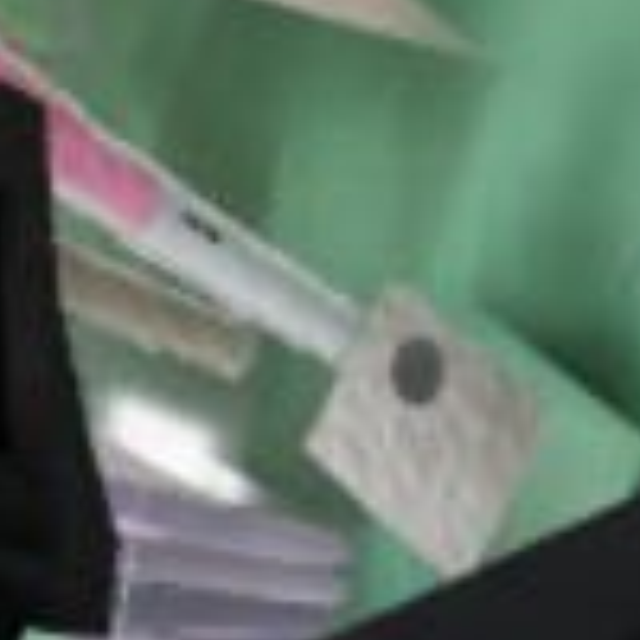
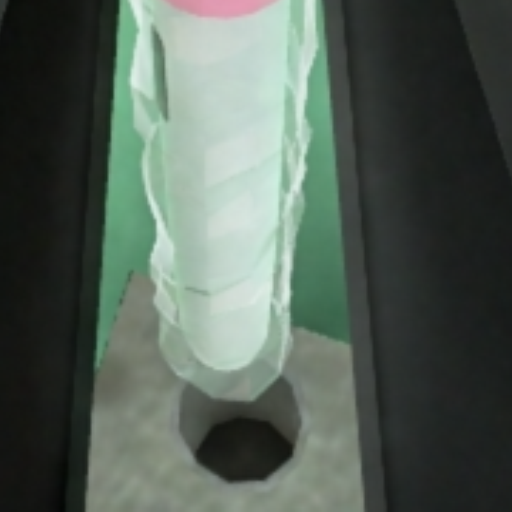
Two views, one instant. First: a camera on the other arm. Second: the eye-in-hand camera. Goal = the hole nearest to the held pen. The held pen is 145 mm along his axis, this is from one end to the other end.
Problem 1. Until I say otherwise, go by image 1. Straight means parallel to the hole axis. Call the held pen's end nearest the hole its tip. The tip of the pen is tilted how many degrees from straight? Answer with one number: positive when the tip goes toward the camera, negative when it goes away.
-2°
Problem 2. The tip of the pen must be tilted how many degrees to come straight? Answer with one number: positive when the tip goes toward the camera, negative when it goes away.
+2°
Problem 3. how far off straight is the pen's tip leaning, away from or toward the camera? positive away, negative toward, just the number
+2°
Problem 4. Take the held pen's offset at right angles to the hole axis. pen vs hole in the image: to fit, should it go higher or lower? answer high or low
low
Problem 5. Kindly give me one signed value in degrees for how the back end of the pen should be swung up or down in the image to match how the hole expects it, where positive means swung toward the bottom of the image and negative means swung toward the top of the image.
+5°
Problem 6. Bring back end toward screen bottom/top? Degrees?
Toward screen bottom, 5°
